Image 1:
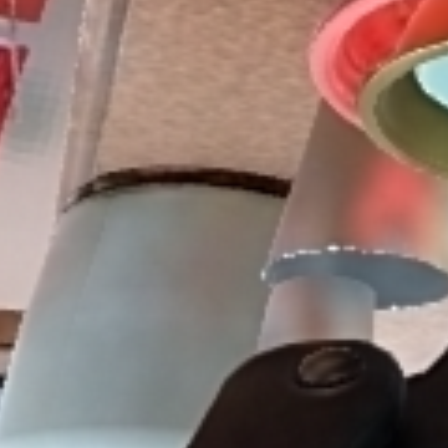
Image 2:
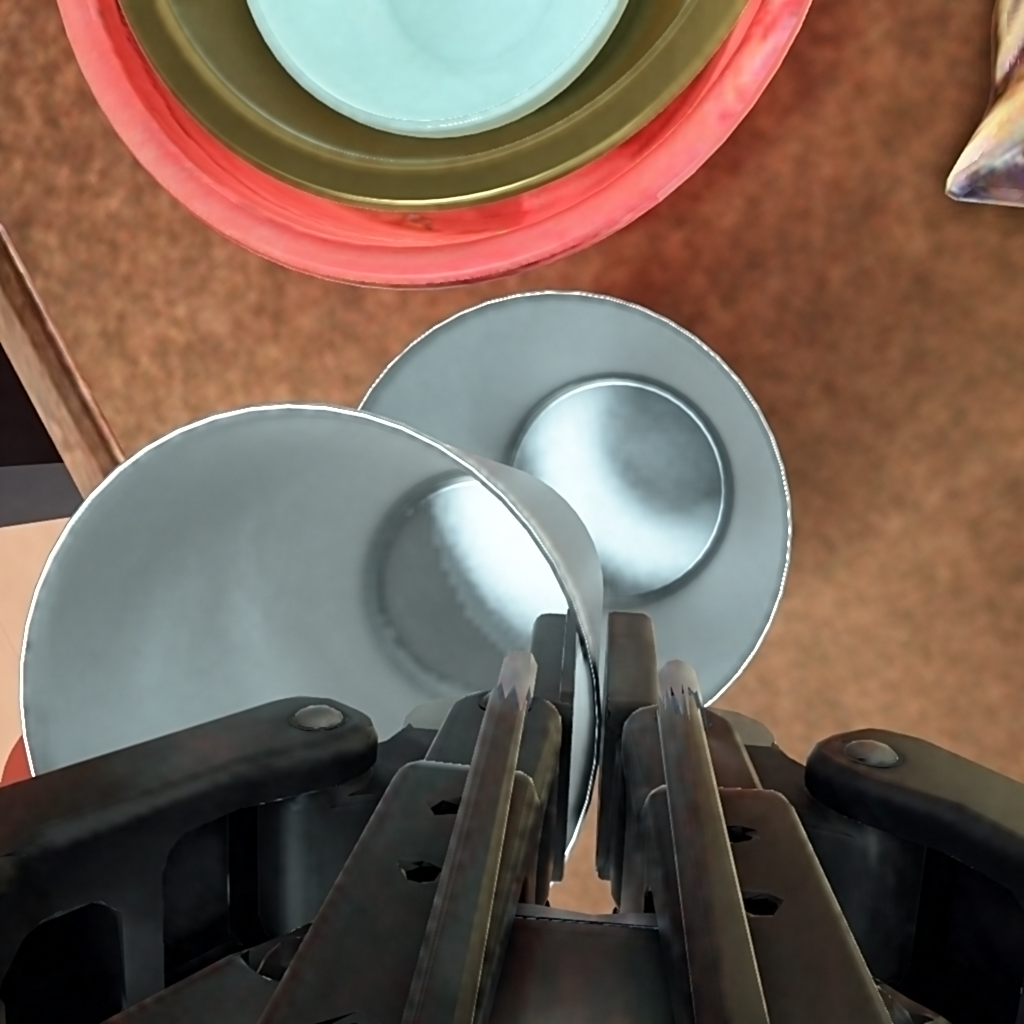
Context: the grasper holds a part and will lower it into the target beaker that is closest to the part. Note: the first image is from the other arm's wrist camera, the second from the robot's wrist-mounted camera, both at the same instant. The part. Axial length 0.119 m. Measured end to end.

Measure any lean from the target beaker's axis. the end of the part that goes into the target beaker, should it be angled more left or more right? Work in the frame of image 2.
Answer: right

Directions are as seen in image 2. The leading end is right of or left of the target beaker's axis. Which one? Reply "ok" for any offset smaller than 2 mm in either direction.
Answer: left

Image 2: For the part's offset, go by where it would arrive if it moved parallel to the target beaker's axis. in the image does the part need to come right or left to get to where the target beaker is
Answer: right

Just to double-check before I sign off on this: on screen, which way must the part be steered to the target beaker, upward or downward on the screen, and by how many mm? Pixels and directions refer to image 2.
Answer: Upward, 13 mm

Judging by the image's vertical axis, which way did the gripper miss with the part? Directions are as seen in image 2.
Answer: Down

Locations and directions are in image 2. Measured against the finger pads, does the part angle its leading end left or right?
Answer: right

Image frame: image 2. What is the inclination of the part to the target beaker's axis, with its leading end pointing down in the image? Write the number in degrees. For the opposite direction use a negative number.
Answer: 1

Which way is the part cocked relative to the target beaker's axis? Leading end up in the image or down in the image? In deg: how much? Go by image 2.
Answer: 1° down

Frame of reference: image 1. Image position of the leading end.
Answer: (324, 288)

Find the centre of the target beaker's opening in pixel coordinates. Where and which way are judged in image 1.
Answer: (361, 281)

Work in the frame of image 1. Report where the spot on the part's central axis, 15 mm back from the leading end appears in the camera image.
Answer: (320, 313)

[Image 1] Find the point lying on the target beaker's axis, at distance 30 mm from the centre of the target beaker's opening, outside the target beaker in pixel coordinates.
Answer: (353, 331)

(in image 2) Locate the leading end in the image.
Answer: (481, 585)

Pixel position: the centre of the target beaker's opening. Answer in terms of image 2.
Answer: (549, 528)

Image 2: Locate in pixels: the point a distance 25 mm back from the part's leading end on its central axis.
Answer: (457, 601)

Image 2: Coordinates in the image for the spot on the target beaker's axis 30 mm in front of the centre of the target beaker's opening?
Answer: (524, 543)

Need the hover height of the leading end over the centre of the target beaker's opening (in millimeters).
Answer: 6

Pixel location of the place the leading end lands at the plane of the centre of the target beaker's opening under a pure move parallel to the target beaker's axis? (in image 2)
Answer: (487, 581)

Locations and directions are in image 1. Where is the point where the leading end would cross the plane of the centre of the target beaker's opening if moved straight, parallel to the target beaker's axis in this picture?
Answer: (326, 279)
